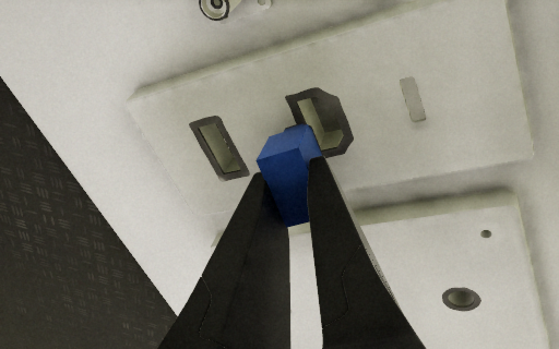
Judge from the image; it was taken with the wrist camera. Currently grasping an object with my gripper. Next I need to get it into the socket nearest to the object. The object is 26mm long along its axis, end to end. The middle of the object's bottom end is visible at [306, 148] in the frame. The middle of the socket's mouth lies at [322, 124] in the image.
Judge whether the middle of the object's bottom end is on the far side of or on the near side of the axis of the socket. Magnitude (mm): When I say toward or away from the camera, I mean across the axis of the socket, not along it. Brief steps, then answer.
Leading end at [306, 148], socket at [322, 124]
Gap along the axis ≈ 3.1 mm
Pushed straight in, it lands at [309, 143]
Its miss has a component of 22.1 px to the far side
Scale that way ≈ 2.72 px/mm
Offset = 22.1 / 2.72 = 8.1 mm
=> 8.1 mm to the far side
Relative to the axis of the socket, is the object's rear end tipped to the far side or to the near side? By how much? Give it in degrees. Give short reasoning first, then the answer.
If it were straight, the object would be seen about 36° from end-on
It's seen about 25° from end-on
Its rear end leans 36 - 25 = 11° to the near side, so its leading end points to the far side
=> 11° to the near side
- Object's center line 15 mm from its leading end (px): [299, 170]
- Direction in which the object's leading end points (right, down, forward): [0.19, -0.45, 0.87]
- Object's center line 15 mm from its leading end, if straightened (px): [295, 177]
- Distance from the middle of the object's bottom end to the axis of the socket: 8.3 mm
